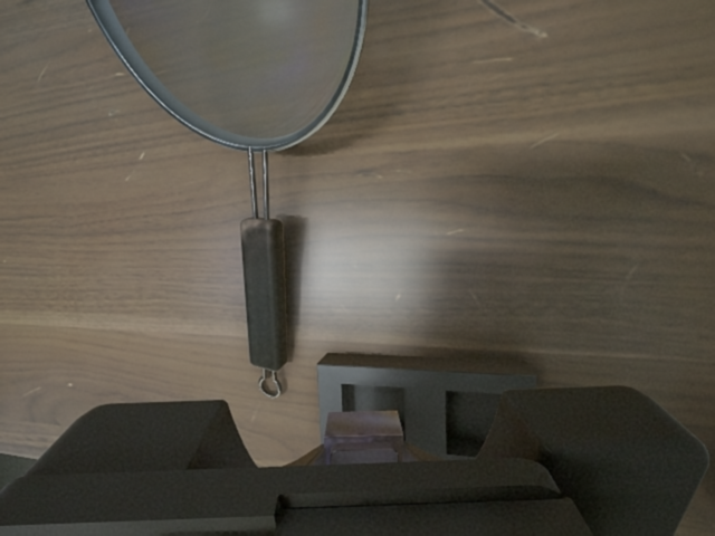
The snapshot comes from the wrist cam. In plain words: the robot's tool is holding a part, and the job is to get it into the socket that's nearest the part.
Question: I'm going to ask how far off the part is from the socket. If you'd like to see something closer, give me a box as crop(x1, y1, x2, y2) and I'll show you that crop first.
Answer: crop(310, 350, 460, 500)
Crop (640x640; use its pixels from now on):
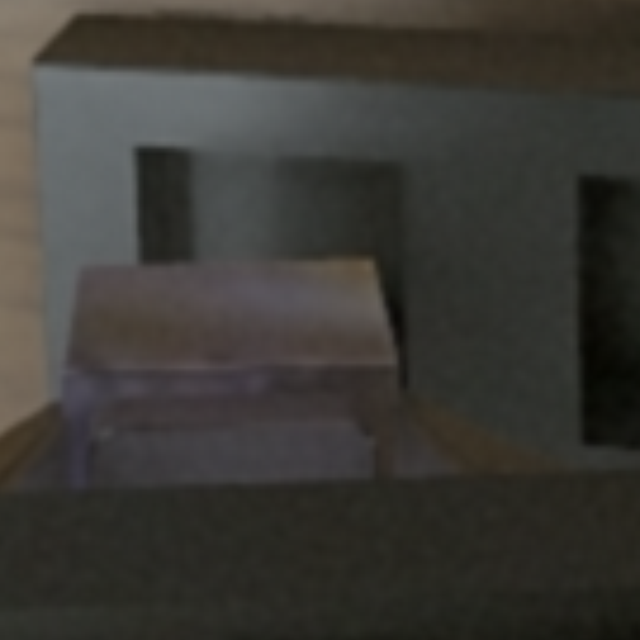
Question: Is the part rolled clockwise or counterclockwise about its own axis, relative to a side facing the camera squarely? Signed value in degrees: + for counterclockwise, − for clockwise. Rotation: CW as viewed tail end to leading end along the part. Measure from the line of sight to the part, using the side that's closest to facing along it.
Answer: -1.3
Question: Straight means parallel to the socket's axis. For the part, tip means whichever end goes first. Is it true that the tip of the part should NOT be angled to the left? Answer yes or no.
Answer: yes
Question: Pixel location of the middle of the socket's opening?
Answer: (269, 283)
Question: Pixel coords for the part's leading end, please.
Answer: (228, 401)
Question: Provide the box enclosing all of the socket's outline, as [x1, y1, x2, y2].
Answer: [134, 144, 408, 426]
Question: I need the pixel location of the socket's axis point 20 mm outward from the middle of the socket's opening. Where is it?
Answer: (236, 377)
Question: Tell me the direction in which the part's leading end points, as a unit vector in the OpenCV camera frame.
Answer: [-0.01, -0.10, 1.00]
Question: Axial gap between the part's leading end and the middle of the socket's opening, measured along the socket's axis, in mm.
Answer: 23.9 mm
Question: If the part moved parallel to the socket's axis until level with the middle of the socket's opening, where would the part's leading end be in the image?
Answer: (268, 286)
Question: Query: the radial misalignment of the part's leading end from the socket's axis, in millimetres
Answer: 0.4 mm
